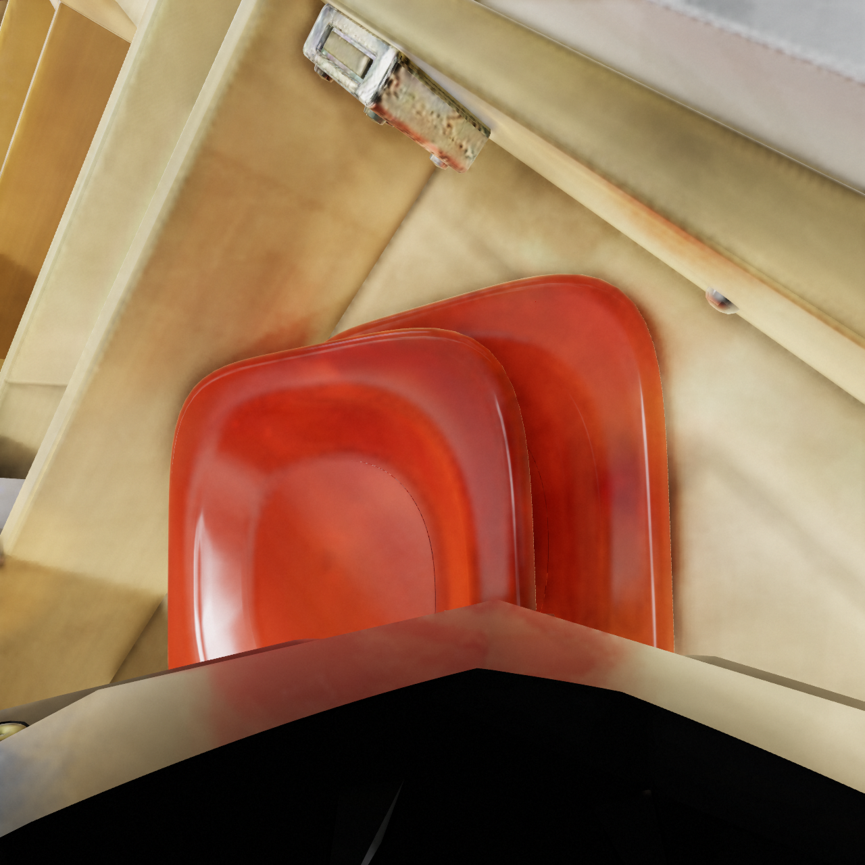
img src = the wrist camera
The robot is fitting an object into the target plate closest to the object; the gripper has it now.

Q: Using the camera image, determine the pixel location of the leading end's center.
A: (338, 580)
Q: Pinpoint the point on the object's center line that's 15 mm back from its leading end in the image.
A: (304, 587)
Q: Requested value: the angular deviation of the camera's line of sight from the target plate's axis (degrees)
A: 42 deg
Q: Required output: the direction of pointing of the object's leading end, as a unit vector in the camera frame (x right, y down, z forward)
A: [0.57, 0.05, 0.82]
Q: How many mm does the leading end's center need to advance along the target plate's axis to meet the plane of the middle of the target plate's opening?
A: 11.9 mm
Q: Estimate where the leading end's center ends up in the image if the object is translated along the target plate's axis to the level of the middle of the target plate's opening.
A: (365, 578)
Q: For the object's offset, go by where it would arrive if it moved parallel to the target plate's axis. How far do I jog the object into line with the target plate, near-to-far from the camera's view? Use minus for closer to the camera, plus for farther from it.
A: -23.2 mm
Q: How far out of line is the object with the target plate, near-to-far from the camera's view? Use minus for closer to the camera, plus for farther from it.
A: +23.2 mm
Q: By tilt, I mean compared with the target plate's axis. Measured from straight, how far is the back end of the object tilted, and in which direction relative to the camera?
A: 5°, toward the camera
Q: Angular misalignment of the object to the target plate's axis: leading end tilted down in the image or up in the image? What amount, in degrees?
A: Up, 6 deg
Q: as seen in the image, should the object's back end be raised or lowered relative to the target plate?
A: it should be raised.
